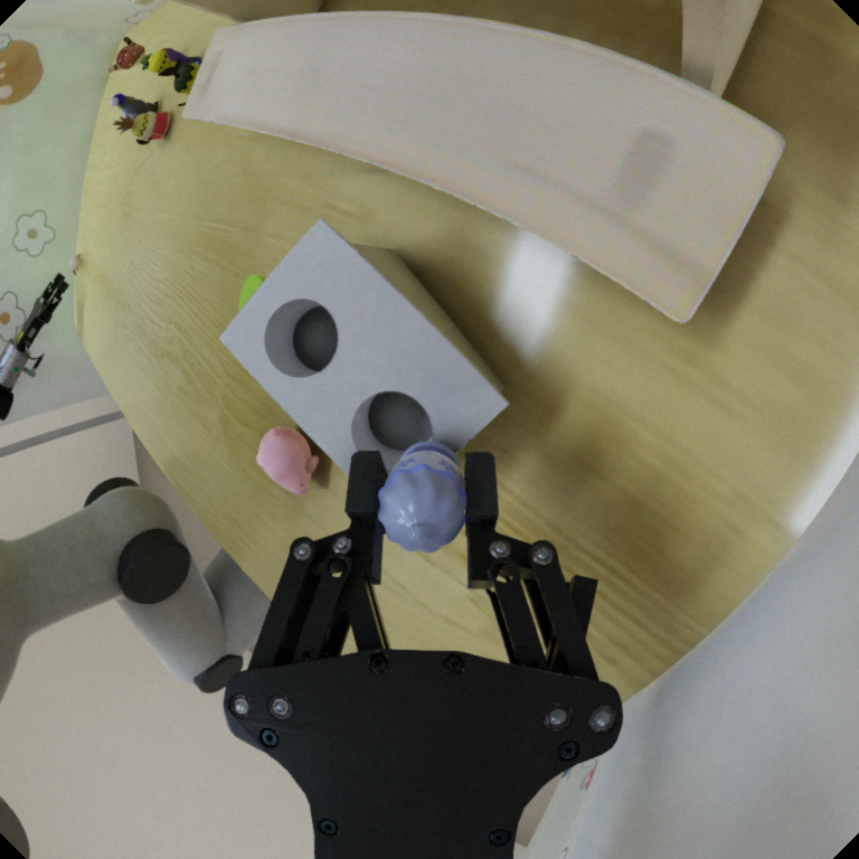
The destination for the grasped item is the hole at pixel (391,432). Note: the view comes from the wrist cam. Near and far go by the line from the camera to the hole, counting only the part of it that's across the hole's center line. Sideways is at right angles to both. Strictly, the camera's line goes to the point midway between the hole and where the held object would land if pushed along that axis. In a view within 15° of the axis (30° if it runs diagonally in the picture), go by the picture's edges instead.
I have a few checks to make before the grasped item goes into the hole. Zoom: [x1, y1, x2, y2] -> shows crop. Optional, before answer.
[260, 350, 560, 650]
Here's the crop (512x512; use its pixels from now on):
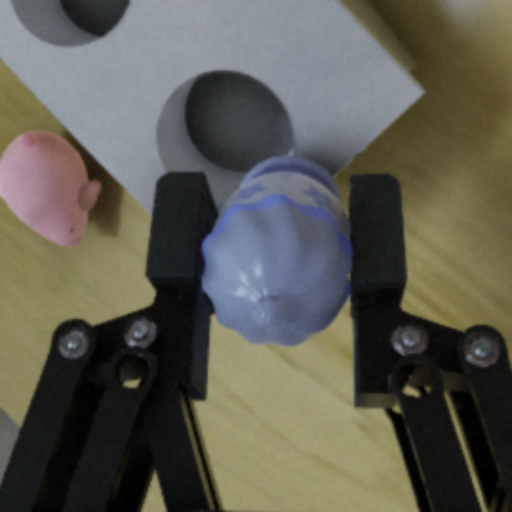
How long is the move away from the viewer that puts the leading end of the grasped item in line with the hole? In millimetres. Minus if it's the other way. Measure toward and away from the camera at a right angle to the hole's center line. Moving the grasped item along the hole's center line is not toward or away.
-5.3
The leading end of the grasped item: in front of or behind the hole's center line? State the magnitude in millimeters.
behind, 5.3 mm
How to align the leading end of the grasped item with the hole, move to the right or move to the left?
left
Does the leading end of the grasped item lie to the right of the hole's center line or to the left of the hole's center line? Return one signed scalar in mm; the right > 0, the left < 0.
16.4
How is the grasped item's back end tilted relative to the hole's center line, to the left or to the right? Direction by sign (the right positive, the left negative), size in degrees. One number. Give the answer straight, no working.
2
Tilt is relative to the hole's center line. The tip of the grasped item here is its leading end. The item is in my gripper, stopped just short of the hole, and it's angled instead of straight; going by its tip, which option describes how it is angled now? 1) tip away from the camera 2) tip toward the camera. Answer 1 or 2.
2
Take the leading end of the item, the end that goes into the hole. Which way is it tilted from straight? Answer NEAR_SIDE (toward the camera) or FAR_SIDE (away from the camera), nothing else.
NEAR_SIDE
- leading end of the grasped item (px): (289, 205)
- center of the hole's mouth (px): (224, 139)
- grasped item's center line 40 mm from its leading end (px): (269, 312)
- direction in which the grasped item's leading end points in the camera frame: [0.07, -0.27, 0.96]
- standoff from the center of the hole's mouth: 2.9 mm
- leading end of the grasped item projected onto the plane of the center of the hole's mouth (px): (290, 200)
